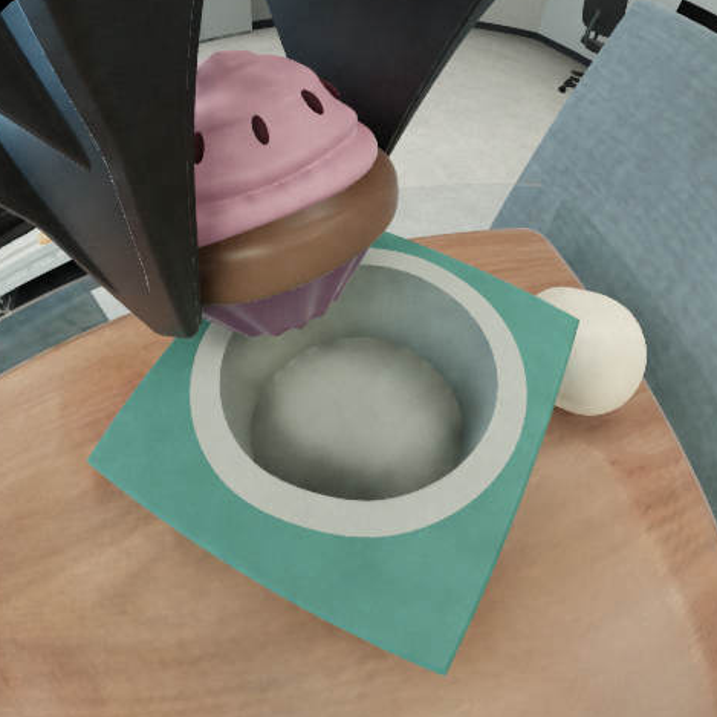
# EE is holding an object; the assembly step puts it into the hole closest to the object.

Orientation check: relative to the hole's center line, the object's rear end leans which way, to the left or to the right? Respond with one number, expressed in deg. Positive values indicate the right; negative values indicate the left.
-6
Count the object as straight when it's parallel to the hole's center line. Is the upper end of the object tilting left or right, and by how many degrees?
Left, 6 degrees
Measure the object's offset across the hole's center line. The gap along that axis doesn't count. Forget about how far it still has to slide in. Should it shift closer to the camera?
Yes
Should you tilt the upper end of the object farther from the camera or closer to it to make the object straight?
closer
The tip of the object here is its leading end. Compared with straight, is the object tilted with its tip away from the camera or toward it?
It's tilted with its tip toward the camera.
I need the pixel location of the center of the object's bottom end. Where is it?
(280, 295)
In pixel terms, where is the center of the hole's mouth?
(359, 361)
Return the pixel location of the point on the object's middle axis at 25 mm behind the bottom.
(252, 196)
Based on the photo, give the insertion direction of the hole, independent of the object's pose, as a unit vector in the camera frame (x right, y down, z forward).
[-0.12, 0.36, 0.92]
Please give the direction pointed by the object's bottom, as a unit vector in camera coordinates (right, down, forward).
[0.00, 0.45, 0.89]
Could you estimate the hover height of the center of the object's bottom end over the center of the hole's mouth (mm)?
2.7 mm
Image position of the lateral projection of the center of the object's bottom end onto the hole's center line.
(359, 353)
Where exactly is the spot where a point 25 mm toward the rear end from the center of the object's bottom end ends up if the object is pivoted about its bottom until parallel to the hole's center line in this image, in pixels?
(265, 201)
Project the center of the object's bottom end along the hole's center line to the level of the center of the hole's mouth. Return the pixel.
(282, 303)
